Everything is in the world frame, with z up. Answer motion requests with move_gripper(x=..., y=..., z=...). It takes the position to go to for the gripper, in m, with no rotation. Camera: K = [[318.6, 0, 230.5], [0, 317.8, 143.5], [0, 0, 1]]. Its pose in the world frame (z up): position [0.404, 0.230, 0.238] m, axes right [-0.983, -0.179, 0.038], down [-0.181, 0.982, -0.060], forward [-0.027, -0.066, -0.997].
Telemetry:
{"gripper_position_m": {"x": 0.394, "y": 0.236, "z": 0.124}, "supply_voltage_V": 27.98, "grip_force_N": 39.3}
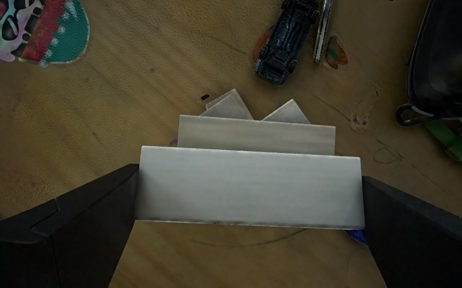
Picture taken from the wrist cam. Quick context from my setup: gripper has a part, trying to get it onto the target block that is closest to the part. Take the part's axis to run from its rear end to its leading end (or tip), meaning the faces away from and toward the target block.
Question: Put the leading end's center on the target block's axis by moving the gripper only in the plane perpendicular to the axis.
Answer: move_gripper(x=0.390, y=0.216, z=0.124)
